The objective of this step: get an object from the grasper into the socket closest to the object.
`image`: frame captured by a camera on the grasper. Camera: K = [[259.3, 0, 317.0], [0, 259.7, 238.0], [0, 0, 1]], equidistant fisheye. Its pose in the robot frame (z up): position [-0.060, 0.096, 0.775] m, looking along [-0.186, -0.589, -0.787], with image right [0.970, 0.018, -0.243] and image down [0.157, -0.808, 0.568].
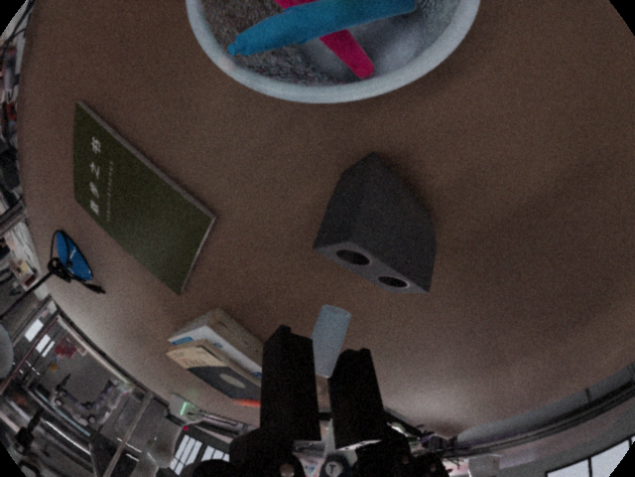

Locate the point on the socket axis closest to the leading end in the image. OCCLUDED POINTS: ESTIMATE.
(336, 308)
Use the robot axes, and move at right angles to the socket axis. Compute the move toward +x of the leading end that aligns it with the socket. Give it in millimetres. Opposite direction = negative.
1
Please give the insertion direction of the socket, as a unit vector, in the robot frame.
[0.10, 0.49, -0.86]
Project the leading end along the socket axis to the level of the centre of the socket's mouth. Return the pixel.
(351, 263)
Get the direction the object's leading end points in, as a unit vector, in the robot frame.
[0.10, 0.40, -0.91]
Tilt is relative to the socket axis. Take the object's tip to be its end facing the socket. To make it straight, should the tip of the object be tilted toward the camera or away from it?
The tip should be tilted 6° toward the camera.
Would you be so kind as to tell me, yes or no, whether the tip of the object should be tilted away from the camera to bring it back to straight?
No
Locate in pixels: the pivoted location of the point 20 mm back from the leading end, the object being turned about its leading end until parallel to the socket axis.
(323, 349)
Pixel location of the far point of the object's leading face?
(335, 314)
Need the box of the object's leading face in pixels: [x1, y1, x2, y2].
[321, 304, 351, 316]
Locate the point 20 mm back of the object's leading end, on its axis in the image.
(323, 348)
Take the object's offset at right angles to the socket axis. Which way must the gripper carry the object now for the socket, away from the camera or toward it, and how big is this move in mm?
Toward the camera, 9 mm.
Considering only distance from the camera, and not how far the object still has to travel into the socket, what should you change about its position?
Move it closer to the camera
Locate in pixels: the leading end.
(336, 311)
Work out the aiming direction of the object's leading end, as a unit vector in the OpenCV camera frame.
[0.33, -0.82, 0.46]
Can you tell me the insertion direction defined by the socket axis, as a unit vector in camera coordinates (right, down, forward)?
[0.32, -0.87, 0.37]
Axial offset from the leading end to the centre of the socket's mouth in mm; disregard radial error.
26 mm
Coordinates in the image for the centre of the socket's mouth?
(352, 257)
